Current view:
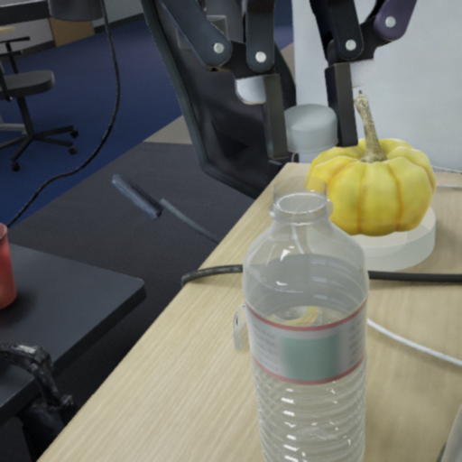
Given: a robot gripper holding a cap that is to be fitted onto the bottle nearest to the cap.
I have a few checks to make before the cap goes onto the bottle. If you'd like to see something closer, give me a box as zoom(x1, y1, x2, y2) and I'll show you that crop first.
zoom(230, 100, 380, 250)
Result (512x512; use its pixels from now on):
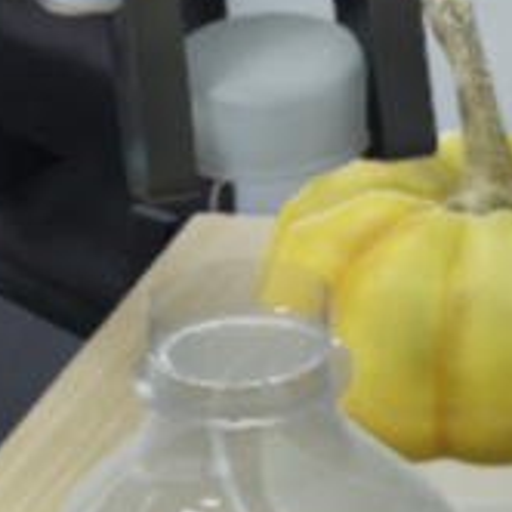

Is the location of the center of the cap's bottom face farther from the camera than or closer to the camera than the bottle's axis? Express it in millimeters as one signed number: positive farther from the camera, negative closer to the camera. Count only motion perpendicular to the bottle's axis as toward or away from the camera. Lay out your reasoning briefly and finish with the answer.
Bottom at (268,132), bottle at (239,343)
Gap along the axis ≈ 23.2 mm
Pushed straight on, it lands at (274,282)
Its miss has a component of 59.4 px farther from the camera
Scale that way ≈ 3.04 px/mm
Offset = 59.4 / 3.04 = 19.5 mm
=> +19.5

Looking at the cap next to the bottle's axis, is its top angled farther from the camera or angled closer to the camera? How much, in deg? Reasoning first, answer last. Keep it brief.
If it were straight, the cap would be seen about 70° from end-on
It's seen about 61° from end-on
Its top leans 70 - 61 = 9° closer to the camera, so its bottom points farther from the camera
=> 9° closer

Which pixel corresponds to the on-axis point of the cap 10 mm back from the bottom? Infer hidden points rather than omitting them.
(267,67)

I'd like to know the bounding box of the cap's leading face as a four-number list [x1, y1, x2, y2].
[164, 83, 374, 185]

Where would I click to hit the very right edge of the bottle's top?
(333,339)

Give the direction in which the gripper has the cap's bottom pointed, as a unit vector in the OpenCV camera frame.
[0.11, 0.78, 0.61]
